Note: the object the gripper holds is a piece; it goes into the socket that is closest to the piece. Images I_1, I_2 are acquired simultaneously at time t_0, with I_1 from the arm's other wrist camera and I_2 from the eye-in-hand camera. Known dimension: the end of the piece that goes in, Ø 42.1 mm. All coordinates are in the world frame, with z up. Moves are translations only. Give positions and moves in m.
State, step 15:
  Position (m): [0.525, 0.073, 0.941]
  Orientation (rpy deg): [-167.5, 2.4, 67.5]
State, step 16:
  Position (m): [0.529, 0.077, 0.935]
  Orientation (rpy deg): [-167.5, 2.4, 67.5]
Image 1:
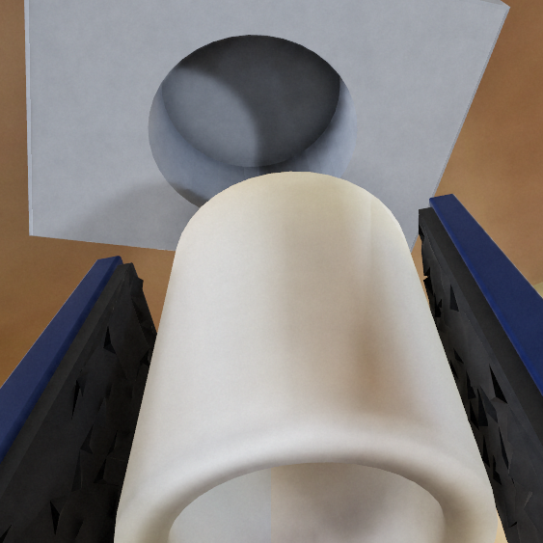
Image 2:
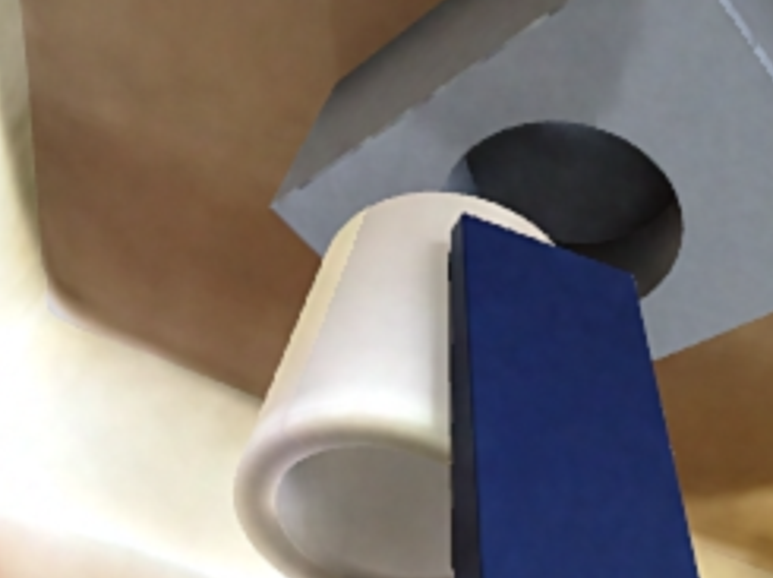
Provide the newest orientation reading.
[-167.5, 2.4, 67.5]
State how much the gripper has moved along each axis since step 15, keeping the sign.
[0.004, 0.004, -0.006]
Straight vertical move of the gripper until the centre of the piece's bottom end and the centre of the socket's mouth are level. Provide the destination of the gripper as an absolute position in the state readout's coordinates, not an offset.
[0.529, 0.077, 0.908]
